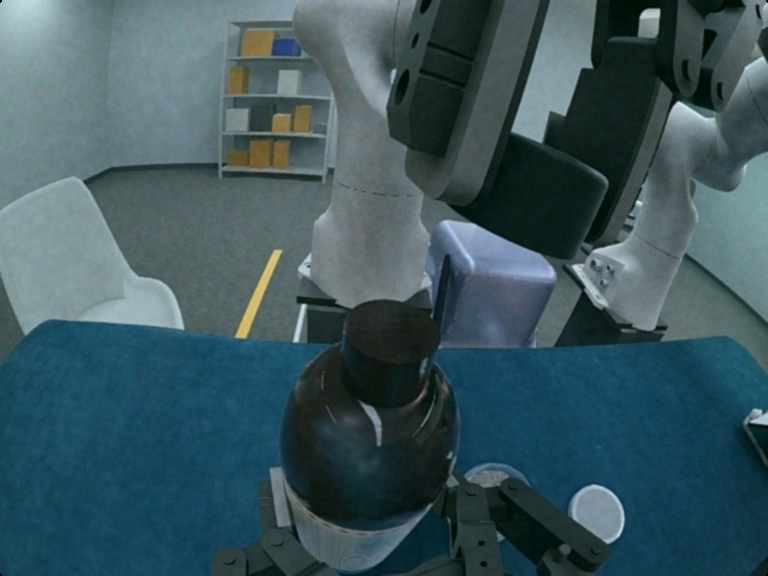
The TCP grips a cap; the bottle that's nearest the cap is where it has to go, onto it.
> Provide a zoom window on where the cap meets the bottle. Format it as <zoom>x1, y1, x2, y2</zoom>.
<zoom>260, 120, 630, 490</zoom>
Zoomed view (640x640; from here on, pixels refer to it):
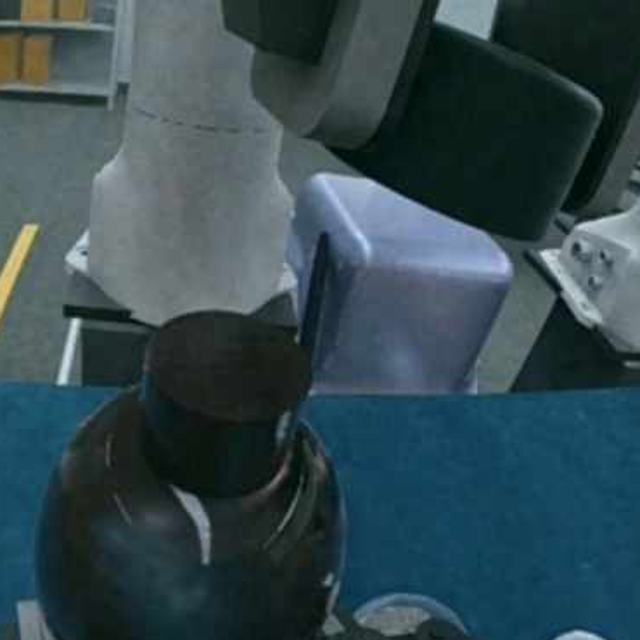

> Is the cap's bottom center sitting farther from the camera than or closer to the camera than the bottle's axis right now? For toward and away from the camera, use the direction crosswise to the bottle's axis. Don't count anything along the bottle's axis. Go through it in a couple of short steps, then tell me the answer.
Bottom at [433, 178], bottle at [230, 359]
Gap along the axis ≈ 32.7 mm
Pushed straight on, it lands at [355, 399]
Its miss has a component of 2.8 px closer to the camera
Scale that way ≈ 4.5 px/mm
Offset = 2.8 / 4.5 = 0.6 mm
=> closer

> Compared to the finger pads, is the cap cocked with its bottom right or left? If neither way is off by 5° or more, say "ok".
ok

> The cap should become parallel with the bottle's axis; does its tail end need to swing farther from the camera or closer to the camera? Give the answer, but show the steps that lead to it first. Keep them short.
If it were straight, the cap would be seen about 75° from end-on
It's seen about 79° from end-on
Its tail end leans 79 - 75 = 4° farther from the camera, so its bottom points closer to the camera
=> closer

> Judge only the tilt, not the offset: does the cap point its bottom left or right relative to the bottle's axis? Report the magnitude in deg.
6° left

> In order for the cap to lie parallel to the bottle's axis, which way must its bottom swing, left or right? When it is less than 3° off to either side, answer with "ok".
right

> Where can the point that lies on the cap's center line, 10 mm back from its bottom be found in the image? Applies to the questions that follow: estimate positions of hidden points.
[467, 95]

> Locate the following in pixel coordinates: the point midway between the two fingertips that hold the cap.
[457, 100]

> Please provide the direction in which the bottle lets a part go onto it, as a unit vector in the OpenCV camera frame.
[-0.15, 0.84, 0.53]
